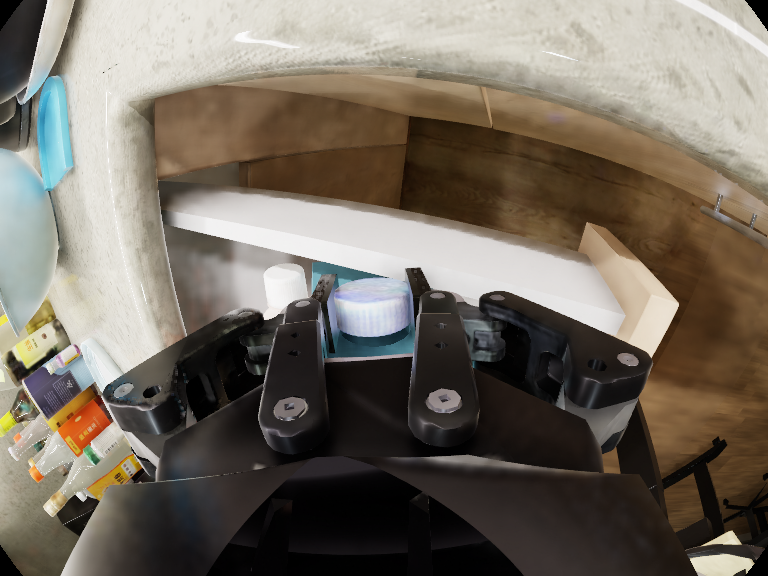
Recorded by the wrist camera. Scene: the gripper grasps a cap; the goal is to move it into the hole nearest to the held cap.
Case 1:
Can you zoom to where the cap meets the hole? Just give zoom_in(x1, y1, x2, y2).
zoom_in(290, 250, 430, 390)
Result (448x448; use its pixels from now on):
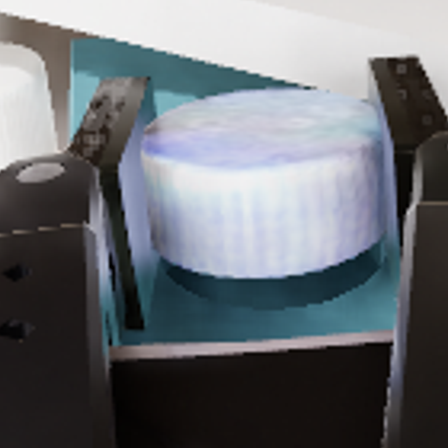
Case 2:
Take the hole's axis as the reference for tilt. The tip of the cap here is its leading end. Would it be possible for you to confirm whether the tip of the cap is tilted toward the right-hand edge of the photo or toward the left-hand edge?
It is tilted toward the right-hand edge.
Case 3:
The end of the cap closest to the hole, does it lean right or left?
It leans right.
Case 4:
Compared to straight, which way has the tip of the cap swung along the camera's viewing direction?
Toward the camera
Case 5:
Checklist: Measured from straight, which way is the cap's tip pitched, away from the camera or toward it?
The tip is pitched 7.4° toward the camera.
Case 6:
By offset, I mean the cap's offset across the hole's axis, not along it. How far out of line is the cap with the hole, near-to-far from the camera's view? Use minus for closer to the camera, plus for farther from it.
-10.3 mm
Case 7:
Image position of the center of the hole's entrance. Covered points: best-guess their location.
(272, 239)
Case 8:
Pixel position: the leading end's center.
(269, 222)
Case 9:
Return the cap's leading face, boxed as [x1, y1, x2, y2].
[148, 175, 390, 280]
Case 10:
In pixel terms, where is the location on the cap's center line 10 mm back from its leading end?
(263, 153)
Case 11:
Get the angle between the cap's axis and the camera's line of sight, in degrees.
65.2
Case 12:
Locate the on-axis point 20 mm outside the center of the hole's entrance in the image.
(269, 118)
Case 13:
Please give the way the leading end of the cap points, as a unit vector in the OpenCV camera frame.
[0.06, 0.94, 0.33]
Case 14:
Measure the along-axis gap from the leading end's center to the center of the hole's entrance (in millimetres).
9.4
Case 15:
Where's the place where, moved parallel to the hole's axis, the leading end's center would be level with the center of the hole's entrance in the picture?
(270, 279)
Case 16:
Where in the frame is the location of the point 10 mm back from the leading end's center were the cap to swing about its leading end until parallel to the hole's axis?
(267, 157)
